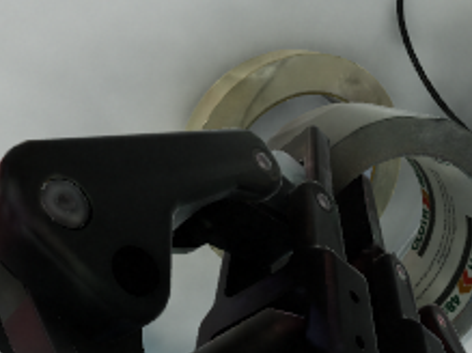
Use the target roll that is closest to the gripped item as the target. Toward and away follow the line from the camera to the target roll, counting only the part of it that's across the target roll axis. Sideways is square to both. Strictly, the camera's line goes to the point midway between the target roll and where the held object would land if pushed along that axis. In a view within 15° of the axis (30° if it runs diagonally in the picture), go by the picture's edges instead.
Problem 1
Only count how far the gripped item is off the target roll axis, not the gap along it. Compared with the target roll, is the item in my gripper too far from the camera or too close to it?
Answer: It's too far from the camera.
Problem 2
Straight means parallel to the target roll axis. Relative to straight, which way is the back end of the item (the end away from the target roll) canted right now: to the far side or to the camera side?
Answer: Camera side
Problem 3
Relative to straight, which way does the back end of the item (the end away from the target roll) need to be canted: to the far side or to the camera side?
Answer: Far side
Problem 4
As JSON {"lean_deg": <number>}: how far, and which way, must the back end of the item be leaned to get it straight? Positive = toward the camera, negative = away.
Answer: {"lean_deg": -11}
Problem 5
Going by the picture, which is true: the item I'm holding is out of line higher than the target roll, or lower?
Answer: lower
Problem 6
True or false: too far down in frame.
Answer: True
